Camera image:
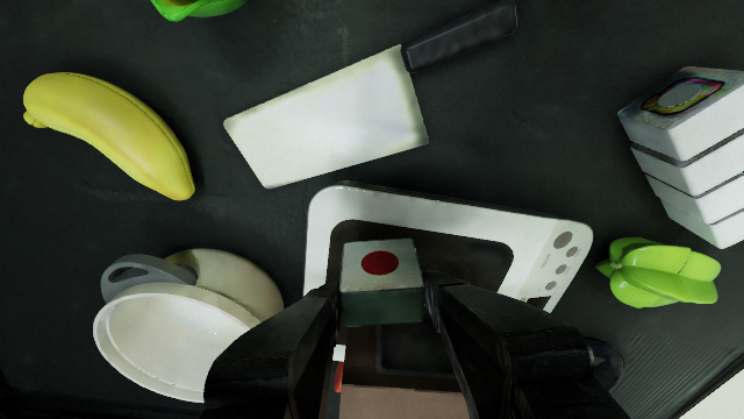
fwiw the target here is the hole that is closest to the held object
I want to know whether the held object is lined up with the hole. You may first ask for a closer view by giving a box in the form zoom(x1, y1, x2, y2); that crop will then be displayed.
zoom(200, 109, 510, 419)
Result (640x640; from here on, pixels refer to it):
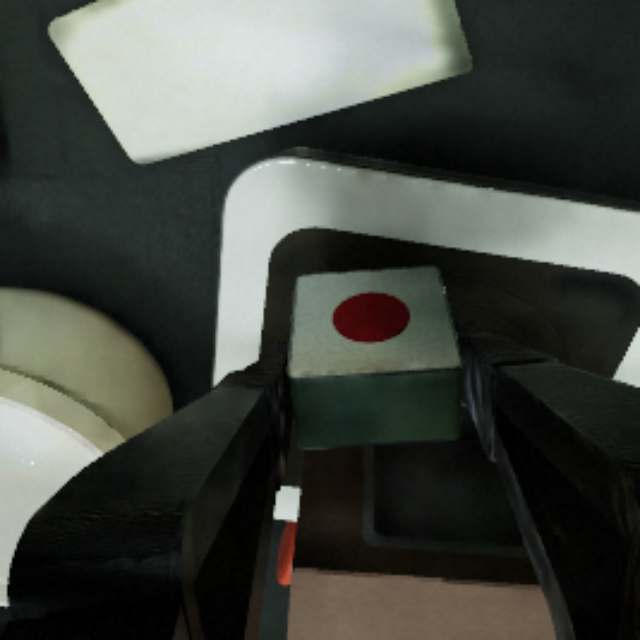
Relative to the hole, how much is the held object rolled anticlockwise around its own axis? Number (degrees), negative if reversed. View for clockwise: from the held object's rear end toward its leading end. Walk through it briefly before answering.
Across its leading end, its midline runs from (301, 389) to (449, 379)
Matched to the hole, that would run from (301, 386) to (450, 382)
So it's rolled about 3° anticlockwise
So: 3
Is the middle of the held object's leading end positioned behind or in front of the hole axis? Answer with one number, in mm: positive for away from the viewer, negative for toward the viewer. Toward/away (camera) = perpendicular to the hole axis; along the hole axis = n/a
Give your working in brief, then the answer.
Leading end at (375, 384), hole at (450, 466)
Gap along the axis ≈ 13.4 mm
Pushed straight in, it lands at (370, 421)
Its miss has a component of 23.7 px away from the viewer
Scale that way ≈ 3.18 px/mm
Offset = 23.7 / 3.18 = 7.5 mm
So: 7.5
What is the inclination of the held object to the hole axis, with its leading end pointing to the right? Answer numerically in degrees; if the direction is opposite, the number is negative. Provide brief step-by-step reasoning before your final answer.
Leading end at (375, 384)
20 mm back along its center line: (371, 322)
If it were straight, that would be at (384, 322)
The difference has a component of 12.6 px to the left
At about 4.23 px/mm, that's 12.6 / 4.23 = 3.0 mm
Its rear end leans asin(3.0 / 20) = 9° that way, so its leading end points to the right
So: 9
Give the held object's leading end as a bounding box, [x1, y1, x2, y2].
[297, 329, 463, 452]
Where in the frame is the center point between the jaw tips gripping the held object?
(372, 345)
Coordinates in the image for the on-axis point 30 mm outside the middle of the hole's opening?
(472, 377)
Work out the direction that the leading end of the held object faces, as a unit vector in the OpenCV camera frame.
[0.06, 0.87, 0.48]
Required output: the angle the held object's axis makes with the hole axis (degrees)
9°
